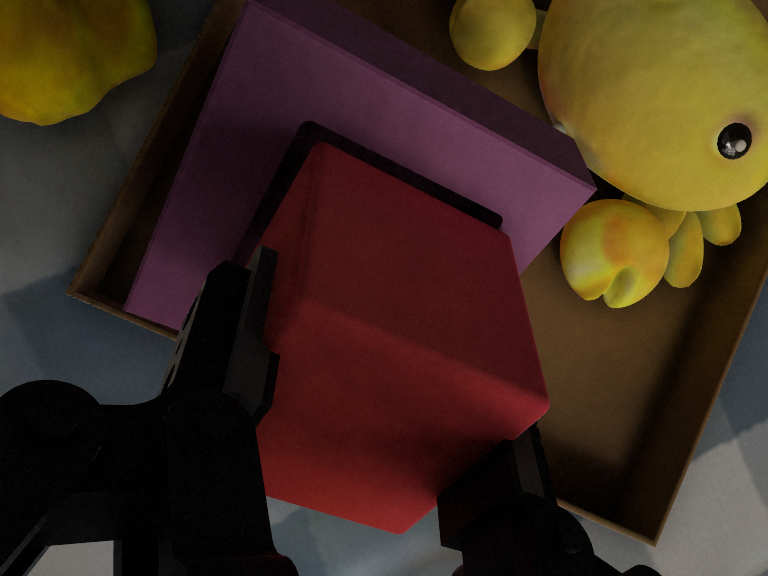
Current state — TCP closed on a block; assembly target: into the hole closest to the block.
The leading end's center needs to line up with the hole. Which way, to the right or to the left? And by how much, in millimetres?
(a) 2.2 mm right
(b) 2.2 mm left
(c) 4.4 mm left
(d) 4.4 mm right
b
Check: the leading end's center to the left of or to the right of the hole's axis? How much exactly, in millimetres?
2.2 mm right
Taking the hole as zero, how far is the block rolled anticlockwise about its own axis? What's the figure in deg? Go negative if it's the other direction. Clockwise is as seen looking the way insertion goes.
-1
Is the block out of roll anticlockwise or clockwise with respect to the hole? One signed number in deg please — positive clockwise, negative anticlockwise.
1
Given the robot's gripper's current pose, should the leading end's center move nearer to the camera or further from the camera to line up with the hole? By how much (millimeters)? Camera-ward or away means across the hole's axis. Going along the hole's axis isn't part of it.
1.5 mm nearer
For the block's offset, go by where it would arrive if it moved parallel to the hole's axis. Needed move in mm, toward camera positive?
1.5 mm
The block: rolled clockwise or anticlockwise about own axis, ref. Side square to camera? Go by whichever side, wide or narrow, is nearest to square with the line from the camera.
Clockwise
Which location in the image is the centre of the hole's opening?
(356, 253)
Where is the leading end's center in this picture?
(364, 265)
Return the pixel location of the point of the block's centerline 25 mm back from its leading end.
(362, 341)
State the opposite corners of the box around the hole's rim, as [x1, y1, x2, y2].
[218, 116, 507, 354]
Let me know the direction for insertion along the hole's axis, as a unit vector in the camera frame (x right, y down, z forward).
[0.00, -0.65, 0.76]
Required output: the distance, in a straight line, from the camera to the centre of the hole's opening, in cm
15.3 cm
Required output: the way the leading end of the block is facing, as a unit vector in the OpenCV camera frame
[-0.01, -0.65, 0.76]
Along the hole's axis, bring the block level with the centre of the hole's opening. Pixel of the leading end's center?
(364, 258)
